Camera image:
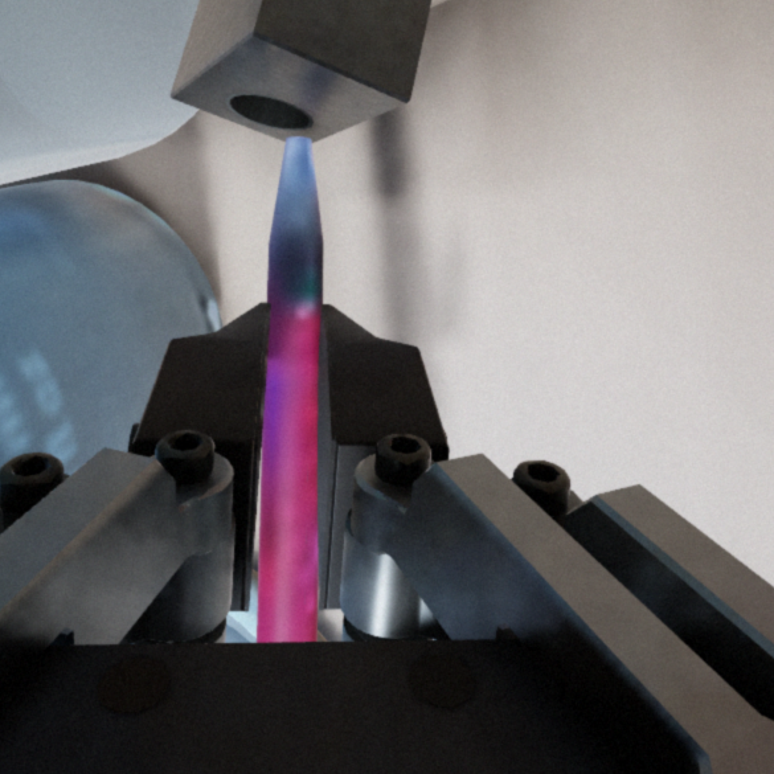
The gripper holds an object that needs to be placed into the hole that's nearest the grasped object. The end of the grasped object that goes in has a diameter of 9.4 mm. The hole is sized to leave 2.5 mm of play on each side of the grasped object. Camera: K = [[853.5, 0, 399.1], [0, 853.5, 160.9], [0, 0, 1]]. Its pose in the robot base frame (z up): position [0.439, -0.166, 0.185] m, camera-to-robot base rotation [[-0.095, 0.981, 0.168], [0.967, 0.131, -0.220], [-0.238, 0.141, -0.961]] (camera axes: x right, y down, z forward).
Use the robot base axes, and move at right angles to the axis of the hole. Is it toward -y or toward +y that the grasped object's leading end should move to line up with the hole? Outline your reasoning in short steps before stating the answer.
Move to the right ≈ -6.1 mm, along [0.18, 0.93, -0.33]
Move further from the camera ≈ 1.6 mm, along [0.45, -0.37, -0.81]
y: -6.1 × 0.93 + 1.6 × -0.37 = -6.3 mm
Final answer: -y

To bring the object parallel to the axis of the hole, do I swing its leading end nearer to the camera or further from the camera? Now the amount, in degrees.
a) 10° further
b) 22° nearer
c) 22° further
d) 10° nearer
a

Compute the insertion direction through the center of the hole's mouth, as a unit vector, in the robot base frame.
[-0.88, 0.00, -0.48]

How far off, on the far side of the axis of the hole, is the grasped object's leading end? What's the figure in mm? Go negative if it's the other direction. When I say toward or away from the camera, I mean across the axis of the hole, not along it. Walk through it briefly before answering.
Leading end at (298,138), hole at (269,112)
Gap along the axis ≈ 3.9 mm
Pushed straight in, it lands at (303,118)
Its miss has a component of 3.1 px nearer to the camera
Scale that way ≈ 1.88 px/mm
Offset = 3.1 / 1.88 = 1.6 mm
Final answer: -1.6

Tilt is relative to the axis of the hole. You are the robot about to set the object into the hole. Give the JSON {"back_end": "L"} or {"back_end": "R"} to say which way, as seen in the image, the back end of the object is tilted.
{"back_end": "R"}

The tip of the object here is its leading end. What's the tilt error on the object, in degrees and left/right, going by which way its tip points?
13° left

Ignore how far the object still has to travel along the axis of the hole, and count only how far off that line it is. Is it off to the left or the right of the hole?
right

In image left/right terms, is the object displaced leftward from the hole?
No

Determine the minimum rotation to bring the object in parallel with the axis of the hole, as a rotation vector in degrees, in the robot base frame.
[4, -14, -7]

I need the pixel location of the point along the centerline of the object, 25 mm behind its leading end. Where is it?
(295,281)

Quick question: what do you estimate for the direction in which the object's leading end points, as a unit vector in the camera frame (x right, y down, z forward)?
[0.01, -0.99, 0.12]

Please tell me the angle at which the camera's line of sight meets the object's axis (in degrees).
82

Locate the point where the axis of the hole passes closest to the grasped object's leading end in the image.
(264,132)
